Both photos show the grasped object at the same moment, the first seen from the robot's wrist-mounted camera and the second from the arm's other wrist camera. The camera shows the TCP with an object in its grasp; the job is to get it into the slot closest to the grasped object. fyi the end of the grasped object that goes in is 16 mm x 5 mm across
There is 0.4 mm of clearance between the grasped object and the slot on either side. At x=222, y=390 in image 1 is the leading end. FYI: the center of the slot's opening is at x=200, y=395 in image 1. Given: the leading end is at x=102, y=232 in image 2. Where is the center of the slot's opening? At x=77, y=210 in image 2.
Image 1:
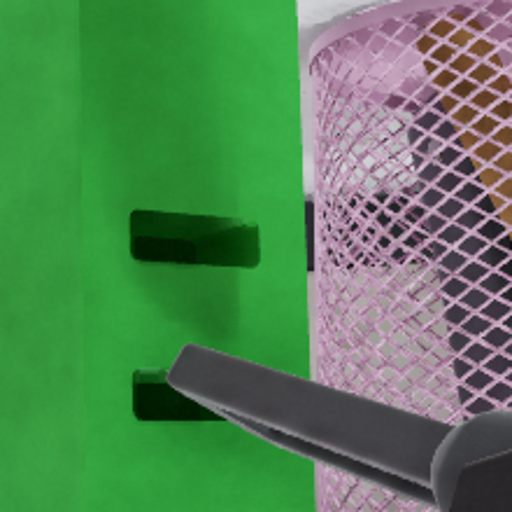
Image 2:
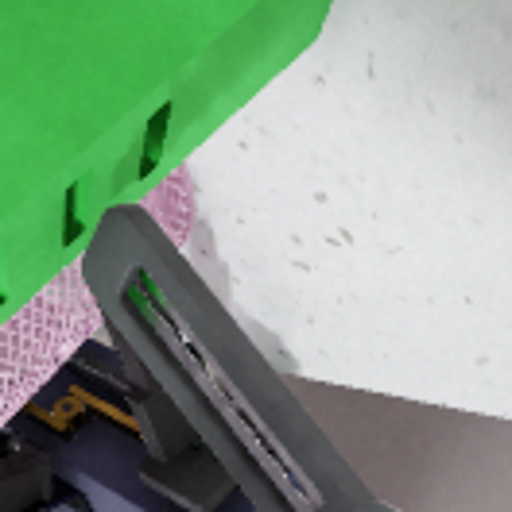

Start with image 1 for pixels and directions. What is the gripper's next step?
Swing the object's back end 12.8 deg up in the image and 9.6 deg away from the camera, pivoting on its leading end. Turn it 26.7 deg counterclockwise, as seen from its back end. Then push it straight in.

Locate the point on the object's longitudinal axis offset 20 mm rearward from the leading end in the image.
x=304, y=420

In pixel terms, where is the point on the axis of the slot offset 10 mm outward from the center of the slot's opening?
x=248, y=385

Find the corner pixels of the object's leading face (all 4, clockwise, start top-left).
x=182, y=339, x=283, y=400, x=261, y=440, x=158, y=380

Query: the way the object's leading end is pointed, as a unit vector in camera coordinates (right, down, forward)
[-0.55, -0.07, 0.83]

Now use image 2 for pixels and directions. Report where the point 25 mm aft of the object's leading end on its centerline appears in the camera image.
x=202, y=359

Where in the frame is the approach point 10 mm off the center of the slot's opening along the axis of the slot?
x=128, y=256

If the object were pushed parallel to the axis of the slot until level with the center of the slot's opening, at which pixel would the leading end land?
x=76, y=210

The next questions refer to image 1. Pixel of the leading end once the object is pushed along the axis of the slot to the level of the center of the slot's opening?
x=199, y=395

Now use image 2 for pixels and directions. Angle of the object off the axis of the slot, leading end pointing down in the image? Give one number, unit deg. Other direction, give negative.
-9.9
